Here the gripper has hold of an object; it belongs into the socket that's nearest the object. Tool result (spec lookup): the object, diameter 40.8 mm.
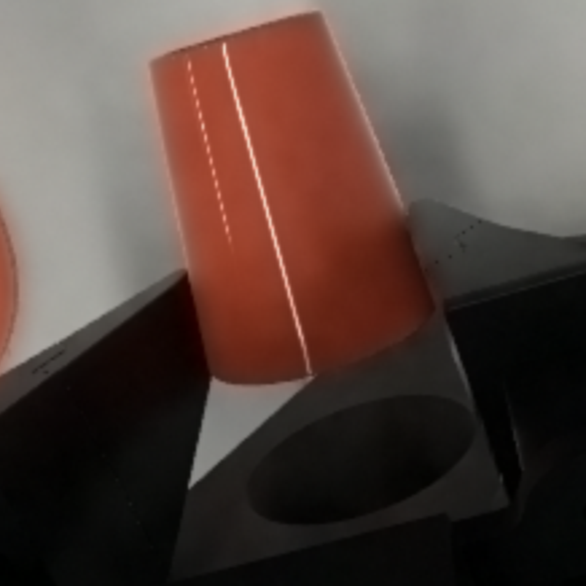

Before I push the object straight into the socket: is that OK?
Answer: No. Move the object 2.4 mm to the far side. Then slide it straight in.

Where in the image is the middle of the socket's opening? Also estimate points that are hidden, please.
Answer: (360, 453)

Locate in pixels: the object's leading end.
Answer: (324, 330)

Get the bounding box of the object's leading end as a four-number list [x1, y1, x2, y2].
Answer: [209, 283, 439, 386]

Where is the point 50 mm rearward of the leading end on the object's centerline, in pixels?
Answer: (239, 51)

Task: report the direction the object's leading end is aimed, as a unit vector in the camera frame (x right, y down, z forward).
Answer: [0.28, 0.96, 0.06]

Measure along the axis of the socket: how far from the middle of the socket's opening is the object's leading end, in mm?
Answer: 23.7 mm

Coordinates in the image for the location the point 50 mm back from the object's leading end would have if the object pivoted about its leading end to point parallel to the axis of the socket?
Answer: (237, 52)

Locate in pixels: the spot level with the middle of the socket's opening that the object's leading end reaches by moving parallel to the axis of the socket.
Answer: (364, 458)
